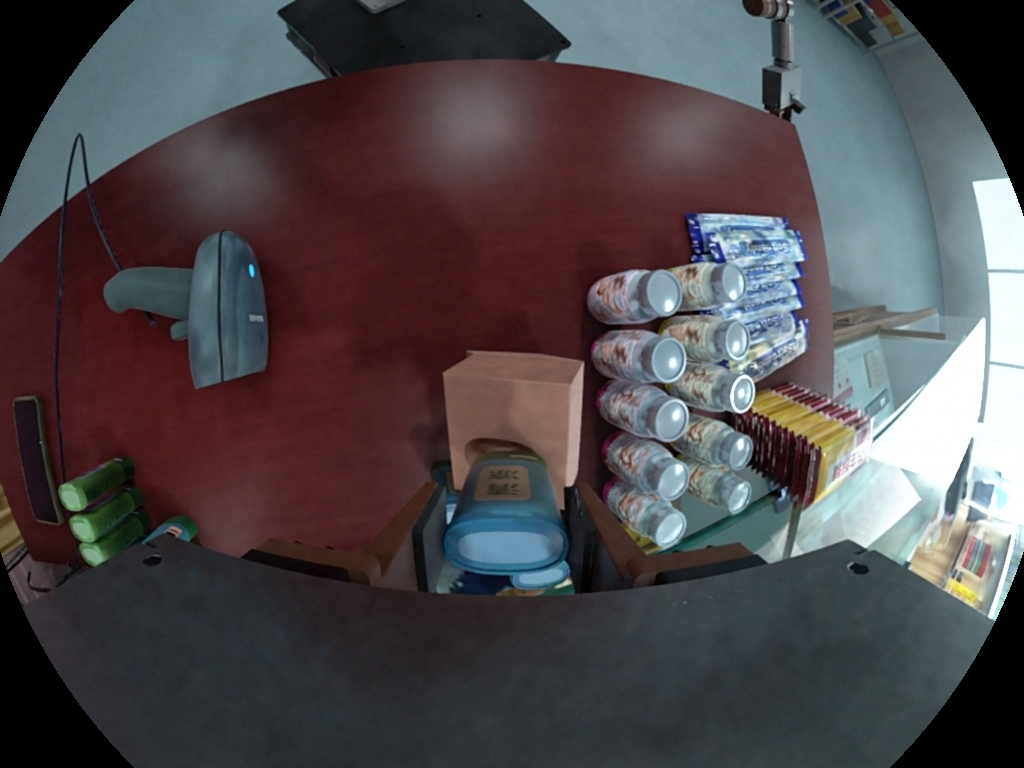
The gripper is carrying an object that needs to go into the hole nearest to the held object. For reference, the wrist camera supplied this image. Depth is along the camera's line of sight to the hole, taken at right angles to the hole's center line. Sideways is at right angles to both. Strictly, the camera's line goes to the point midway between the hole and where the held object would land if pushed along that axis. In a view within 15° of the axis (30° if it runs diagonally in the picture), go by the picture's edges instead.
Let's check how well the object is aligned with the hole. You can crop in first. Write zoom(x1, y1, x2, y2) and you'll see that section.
zoom(370, 340, 660, 630)
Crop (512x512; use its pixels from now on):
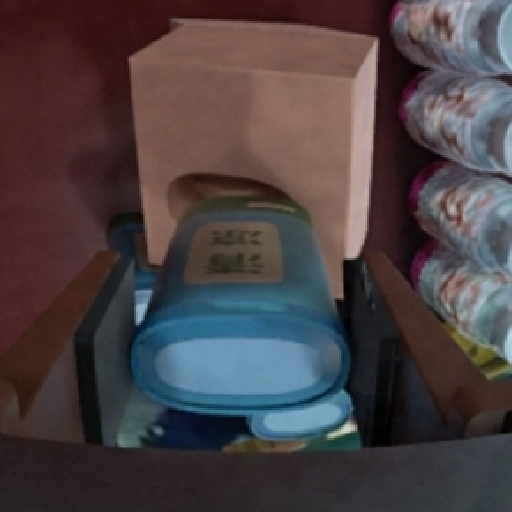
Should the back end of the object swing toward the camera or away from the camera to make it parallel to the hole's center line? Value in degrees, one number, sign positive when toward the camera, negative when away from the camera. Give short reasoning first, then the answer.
Leading end at (245, 230)
50 mm back along its center line: (242, 304)
If it were straight, that would be at (172, 339)
The difference has a component of 55.5 px toward the camera
At about 3.07 px/mm, that's 55.5 / 3.07 = 18.1 mm
Its back end leans asin(18.1 / 50) = 21° that way, so its leading end points away from the camera
Final answer: -21
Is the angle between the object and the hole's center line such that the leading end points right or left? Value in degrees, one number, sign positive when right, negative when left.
-9
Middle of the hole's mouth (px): (231, 211)
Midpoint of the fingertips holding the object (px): (239, 317)
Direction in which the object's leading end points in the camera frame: [0.00, -0.10, 1.00]
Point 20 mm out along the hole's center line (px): (205, 246)
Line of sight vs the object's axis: 19°
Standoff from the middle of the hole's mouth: 7.5 mm
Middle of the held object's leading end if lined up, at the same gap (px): (222, 223)
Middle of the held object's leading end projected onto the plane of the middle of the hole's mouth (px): (253, 217)
